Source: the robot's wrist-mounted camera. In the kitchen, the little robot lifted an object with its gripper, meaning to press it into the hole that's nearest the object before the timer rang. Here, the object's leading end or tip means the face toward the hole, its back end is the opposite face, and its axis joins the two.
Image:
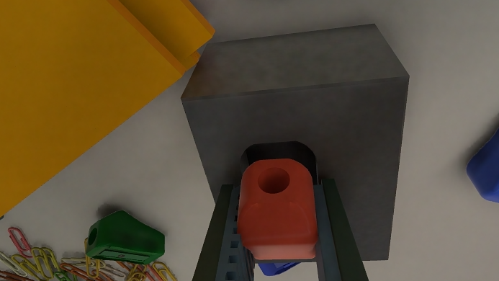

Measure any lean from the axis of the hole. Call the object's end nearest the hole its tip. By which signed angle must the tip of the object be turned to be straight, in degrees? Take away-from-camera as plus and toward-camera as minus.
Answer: +6°

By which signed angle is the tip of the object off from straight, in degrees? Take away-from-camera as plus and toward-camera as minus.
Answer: -6°

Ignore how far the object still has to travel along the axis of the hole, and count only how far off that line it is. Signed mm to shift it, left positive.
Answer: -1 mm

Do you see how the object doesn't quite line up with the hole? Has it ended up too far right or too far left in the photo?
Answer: It's ended up too far left.

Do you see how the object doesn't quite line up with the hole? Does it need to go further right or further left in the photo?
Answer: It needs to go further right.
